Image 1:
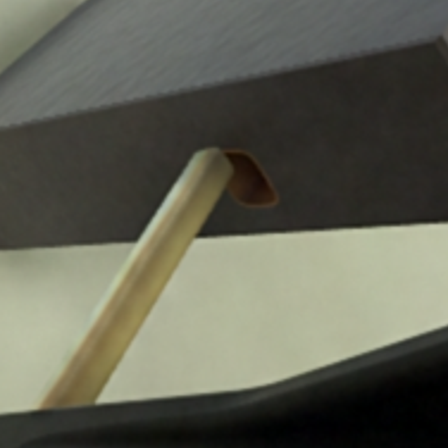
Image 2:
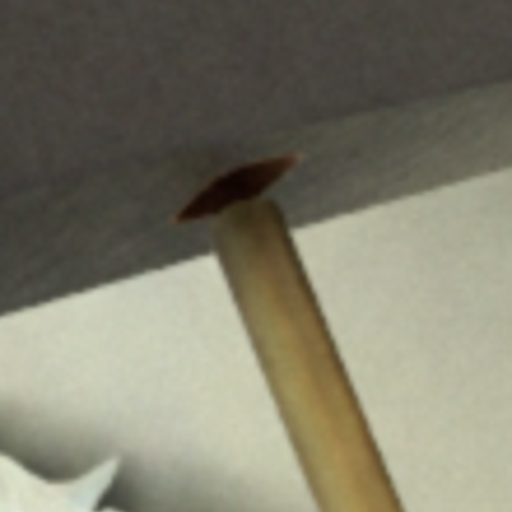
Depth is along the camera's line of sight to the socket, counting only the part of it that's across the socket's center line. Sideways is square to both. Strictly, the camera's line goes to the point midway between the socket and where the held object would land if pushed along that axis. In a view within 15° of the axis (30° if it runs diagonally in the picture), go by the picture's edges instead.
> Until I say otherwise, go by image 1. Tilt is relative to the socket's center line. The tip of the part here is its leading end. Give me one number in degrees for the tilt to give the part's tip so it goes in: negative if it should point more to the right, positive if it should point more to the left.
-7°
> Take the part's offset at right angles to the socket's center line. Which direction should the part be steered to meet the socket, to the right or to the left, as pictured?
It should be steered to the right.
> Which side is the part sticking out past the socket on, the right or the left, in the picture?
left
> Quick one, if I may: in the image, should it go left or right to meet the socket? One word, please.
right
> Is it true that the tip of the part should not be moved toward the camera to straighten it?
No
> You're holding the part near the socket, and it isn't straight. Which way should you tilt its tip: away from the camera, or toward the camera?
toward
